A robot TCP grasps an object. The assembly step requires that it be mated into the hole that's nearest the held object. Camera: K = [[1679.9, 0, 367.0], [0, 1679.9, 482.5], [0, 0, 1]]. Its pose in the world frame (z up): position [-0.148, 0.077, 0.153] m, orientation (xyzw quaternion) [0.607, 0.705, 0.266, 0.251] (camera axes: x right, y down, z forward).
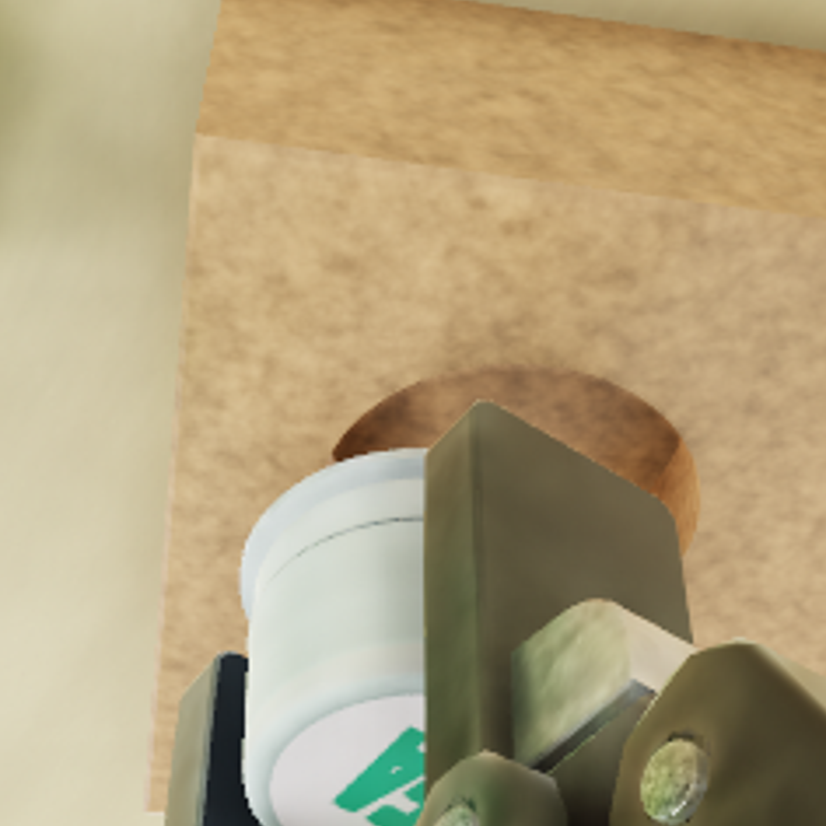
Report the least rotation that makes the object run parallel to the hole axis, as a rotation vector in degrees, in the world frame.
[1, 0, 0]
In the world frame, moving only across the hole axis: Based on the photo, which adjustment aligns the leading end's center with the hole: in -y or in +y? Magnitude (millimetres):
+y, 9 mm
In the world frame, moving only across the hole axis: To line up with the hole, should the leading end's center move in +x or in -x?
+x
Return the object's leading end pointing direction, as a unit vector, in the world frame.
[0.00, -0.02, -1.00]
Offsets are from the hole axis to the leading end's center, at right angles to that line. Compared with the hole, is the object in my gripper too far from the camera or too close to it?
It's too close to the camera.
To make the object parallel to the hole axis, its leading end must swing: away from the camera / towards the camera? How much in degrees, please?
Away, 0.4°
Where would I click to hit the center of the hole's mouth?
(507, 512)
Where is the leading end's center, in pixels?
(422, 580)
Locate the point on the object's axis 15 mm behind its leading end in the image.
(424, 710)
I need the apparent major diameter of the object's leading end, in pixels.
362 px
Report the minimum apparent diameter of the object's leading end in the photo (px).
248 px
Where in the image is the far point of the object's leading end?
(427, 696)
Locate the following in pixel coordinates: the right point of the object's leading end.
(604, 575)
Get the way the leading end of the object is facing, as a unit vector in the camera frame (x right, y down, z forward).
[0.01, -0.69, 0.73]
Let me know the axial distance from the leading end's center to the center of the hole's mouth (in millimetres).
16 mm
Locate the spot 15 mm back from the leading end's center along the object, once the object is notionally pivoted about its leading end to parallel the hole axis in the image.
(420, 709)
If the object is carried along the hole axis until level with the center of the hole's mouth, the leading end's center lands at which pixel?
(423, 462)
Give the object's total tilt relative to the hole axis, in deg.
1.1°
